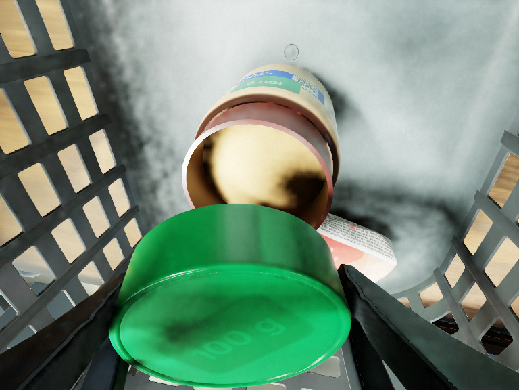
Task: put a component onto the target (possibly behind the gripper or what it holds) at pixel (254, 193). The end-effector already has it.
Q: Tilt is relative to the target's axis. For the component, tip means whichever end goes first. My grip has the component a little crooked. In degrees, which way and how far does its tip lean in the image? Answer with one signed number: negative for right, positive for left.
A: 14°
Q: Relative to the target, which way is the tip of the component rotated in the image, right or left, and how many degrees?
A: Left, 14 degrees
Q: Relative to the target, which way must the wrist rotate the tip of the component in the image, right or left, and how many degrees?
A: Right, 14 degrees
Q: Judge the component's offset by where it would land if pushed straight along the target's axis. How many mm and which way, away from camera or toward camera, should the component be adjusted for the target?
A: 16.1 mm toward the camera.
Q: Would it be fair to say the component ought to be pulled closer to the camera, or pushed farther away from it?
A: pulled
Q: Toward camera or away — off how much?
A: 16.1 mm away from the camera.
